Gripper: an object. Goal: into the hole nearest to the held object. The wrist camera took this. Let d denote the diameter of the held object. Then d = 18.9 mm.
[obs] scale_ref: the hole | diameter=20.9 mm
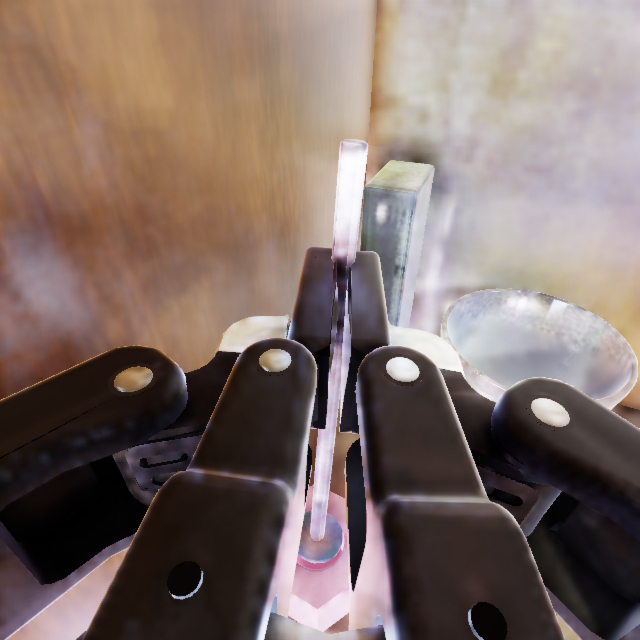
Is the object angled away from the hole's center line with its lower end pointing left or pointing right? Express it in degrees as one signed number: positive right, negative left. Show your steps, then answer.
Lower end at (316, 536)
50 mm back along its center line: (325, 447)
If it were straight, that would be at (314, 458)
The difference has a component of 10.7 px right
At about 3.36 px/mm, that's 10.7 / 3.36 = 3.2 mm
Its tail end leans asin(3.2 / 50) = 4° that way, so its lower end points left
Answer: -4

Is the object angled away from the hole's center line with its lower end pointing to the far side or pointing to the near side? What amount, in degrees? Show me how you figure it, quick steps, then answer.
If it were straight, the object would be seen about 24° from end-on
It's seen about 29° from end-on
Its tail end leans 29 - 24 = 5° to the far side, so its lower end points to the near side
Answer: 5 degrees to the near side
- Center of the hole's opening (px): (316, 539)
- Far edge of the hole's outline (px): (315, 511)
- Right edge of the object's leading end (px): (342, 536)
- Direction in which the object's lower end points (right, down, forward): [-0.05, 0.83, 0.55]
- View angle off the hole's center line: 24 degrees
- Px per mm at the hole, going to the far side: 2.8
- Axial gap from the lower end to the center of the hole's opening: 2.1 mm
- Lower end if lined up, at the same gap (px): (316, 536)
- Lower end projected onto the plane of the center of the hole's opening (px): (316, 539)
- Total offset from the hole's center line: 0.3 mm
